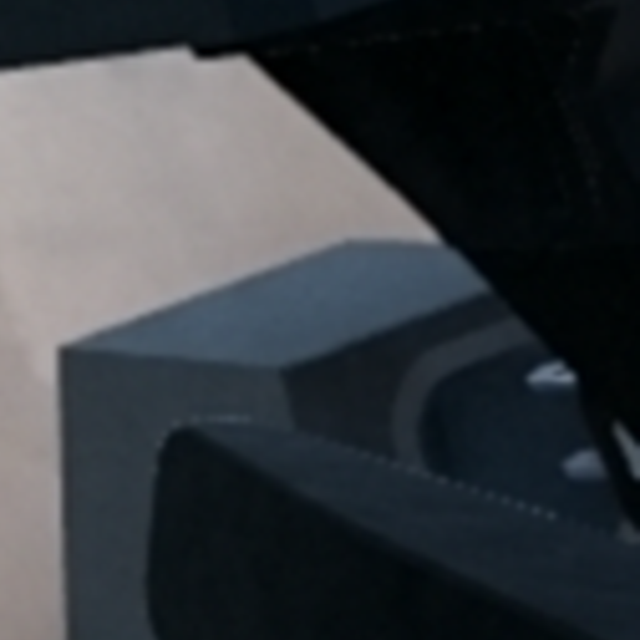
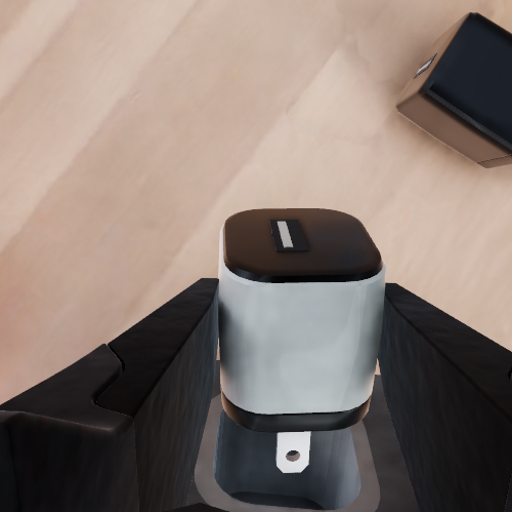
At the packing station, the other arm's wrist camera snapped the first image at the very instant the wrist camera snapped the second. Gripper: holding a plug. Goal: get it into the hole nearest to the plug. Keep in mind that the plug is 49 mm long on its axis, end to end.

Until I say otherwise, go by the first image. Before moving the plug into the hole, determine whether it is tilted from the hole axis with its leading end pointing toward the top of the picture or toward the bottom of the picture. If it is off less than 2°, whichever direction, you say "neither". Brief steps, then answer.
Leading end at [555, 420]
10 mm back along its center line: [621, 420]
If it were straight, that would be at [619, 427]
The difference has a component of 6.9 px toward the top of the picture
At about 7.52 px/mm, that's 6.9 / 7.52 = 0.9 mm
Its tail end leans asin(0.9 / 10) = 5° that way, so its leading end points toward the bottom of the picture
=> Down

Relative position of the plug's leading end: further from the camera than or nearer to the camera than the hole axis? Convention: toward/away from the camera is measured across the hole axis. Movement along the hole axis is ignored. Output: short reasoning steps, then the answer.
The first image: leading end at [555, 420], hole at [522, 467]
The second image: leading end at [287, 444], hole at [285, 447]
Let g be the gap along the axis, d the offset away from the first image's camera, and s the offset downward in the first image
s ≈ -7.0 mm
In the first image it looks 3.4 mm out along the axis: 0.72 g + 0.69 d + 0.01 s = 3.4
In the second image it looks 0.3 mm across the axis (right is positive): -0.96 d + 0.28 s = 0.3
Solving: g = 7.1 mm, d = -2.4 mm
=> Nearer

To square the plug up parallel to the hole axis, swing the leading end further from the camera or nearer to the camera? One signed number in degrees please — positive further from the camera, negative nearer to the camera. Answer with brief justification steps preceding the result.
If it were straight, the plug would be seen about 47° from end-on
It's seen about 49° from end-on
Its tail end leans 49 - 47 = 2° further from the camera, so its leading end points nearer to the camera
=> 2
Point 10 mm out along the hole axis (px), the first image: [584, 475]
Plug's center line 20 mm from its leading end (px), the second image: [291, 366]
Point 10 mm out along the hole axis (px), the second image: [290, 410]
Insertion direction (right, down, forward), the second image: [-0.09, 0.96, 0.28]
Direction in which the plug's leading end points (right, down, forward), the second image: [-0.02, 0.94, 0.34]
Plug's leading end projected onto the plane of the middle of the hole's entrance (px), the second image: [284, 472]
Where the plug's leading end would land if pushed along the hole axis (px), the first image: [512, 415]
